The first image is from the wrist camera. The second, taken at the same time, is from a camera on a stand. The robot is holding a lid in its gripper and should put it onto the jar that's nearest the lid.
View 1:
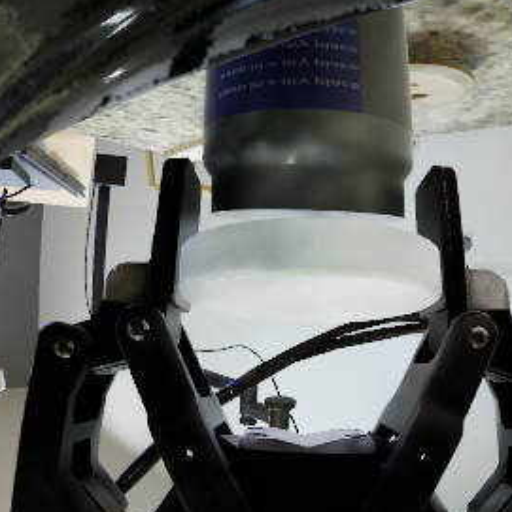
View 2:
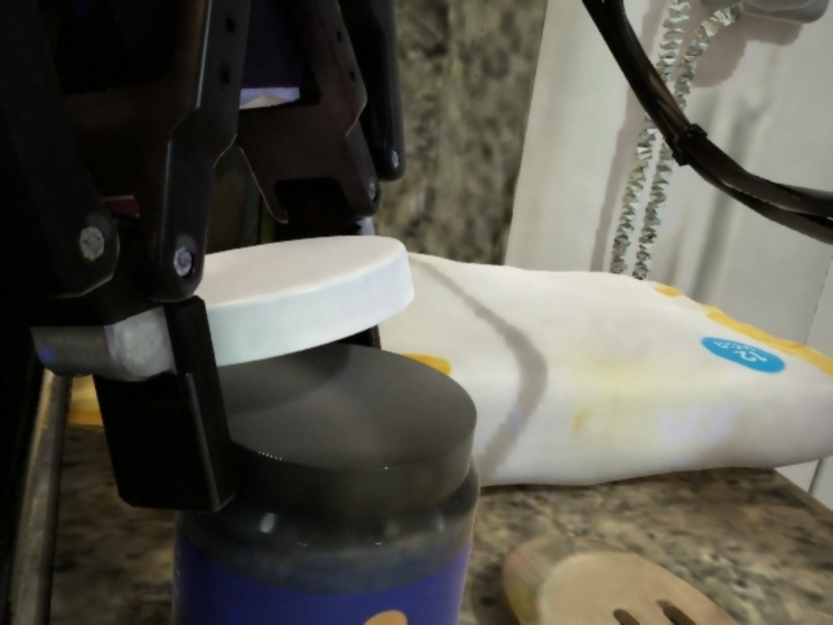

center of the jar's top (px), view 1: [307, 219]
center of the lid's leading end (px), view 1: [310, 262]
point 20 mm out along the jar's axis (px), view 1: [305, 286]
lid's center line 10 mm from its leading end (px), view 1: [309, 300]
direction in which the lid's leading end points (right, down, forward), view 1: [0.04, -0.91, 0.41]
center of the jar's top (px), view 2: [339, 394]
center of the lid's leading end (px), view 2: [260, 318]
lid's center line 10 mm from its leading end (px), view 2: [250, 272]
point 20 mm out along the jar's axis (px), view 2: [348, 304]
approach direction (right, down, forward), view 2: [-0.12, 0.93, 0.33]
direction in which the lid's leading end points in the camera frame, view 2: [0.15, 0.96, 0.25]
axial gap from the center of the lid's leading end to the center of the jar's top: 12.4 mm
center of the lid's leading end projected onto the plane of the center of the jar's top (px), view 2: [257, 371]
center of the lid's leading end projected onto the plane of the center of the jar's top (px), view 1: [311, 213]

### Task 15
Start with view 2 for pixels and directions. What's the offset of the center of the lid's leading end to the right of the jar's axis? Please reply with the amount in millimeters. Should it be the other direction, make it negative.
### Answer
-17.7

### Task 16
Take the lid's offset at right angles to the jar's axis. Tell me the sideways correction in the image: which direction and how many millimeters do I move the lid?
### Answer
Right, 17.7 mm

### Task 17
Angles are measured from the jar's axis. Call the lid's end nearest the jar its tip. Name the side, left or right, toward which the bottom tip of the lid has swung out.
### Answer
right

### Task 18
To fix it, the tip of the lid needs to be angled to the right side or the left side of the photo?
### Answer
It needs to be angled to the left side.

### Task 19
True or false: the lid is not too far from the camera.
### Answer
False

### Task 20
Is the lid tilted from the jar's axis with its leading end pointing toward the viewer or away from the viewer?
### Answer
toward

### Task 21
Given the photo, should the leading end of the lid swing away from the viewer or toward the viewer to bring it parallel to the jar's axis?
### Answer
away

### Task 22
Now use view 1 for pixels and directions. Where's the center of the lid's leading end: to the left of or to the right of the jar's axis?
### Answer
right
